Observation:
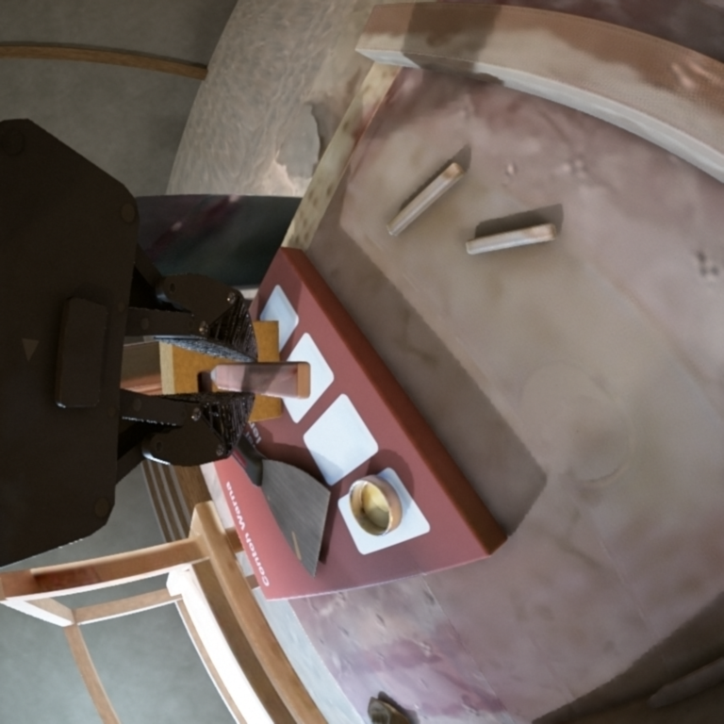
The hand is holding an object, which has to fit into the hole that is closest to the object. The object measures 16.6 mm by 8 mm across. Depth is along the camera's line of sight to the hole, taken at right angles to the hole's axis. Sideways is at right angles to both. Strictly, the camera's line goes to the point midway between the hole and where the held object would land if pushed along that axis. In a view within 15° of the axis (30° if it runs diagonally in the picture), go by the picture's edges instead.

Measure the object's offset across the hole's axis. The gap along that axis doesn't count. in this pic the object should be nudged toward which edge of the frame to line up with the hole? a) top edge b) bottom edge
b
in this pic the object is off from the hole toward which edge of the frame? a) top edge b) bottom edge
a
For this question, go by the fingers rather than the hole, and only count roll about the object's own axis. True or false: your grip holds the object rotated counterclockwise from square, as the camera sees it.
True
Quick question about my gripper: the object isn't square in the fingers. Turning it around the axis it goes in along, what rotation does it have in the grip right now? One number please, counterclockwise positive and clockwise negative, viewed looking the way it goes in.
4°
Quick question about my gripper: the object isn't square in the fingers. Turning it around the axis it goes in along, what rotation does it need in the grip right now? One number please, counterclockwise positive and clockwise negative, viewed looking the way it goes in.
-4°
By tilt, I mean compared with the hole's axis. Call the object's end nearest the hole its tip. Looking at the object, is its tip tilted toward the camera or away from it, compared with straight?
away
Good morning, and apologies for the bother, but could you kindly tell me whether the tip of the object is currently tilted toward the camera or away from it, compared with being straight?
Away
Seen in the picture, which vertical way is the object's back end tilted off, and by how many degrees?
Up, 4°
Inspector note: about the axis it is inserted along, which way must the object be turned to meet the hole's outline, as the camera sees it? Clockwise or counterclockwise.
counterclockwise
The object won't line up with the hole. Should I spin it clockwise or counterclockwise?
Spin it 5° counterclockwise.
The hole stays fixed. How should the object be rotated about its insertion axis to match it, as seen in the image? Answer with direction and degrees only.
counterclockwise 5 degrees
